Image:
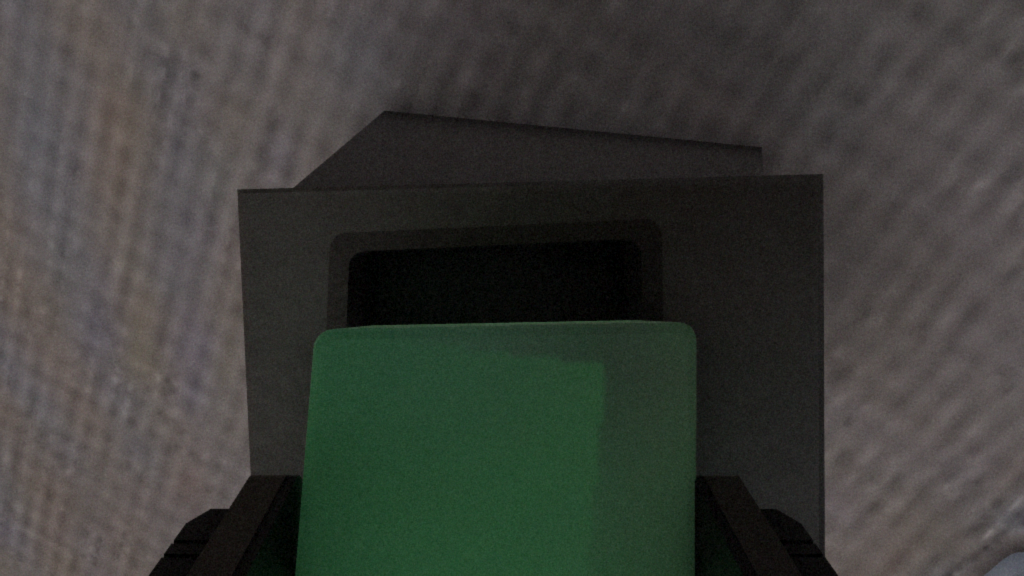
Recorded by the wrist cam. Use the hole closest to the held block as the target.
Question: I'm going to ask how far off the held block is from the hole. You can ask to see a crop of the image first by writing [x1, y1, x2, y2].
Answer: [200, 46, 730, 576]
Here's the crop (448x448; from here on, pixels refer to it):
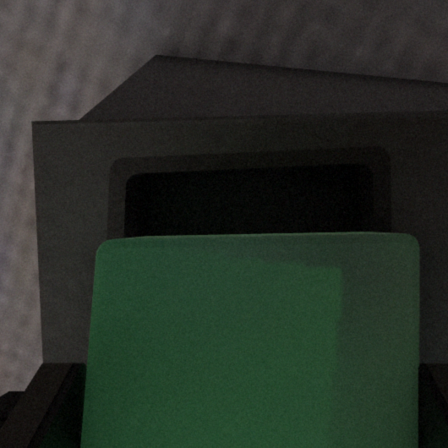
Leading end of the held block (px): (247, 351)
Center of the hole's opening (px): (244, 287)
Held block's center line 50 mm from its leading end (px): (249, 397)
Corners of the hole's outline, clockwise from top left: (110, 170), (372, 163), (376, 401), (120, 410)
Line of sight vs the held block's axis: 8°
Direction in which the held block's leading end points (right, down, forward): [-0.02, 0.02, 1.00]

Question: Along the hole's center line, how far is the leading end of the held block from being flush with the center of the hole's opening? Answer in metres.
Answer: Hard to tell when looking along the axis: probably 0.0000 to 0.0100 m. A look from the side would help.
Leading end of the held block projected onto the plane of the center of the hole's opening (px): (247, 348)
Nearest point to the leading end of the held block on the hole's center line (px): (244, 289)

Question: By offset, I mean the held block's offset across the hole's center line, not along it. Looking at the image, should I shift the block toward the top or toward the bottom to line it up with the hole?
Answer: Shift it toward the top of the image.

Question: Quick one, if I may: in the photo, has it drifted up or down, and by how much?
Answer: Down, 13.7 mm

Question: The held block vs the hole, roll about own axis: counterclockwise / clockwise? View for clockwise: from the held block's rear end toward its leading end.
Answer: Clockwise

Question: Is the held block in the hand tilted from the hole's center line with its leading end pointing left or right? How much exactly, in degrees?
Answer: 0°

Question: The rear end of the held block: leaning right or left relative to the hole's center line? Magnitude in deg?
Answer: 0°

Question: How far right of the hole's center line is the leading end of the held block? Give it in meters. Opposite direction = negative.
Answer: 0.0006

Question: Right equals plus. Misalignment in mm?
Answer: 0.6 mm

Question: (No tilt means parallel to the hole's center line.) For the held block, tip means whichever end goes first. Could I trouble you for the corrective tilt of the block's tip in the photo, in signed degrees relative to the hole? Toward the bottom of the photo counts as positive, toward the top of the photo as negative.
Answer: -5°

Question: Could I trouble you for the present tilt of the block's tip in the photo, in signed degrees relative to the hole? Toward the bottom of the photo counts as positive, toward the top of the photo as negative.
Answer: +5°
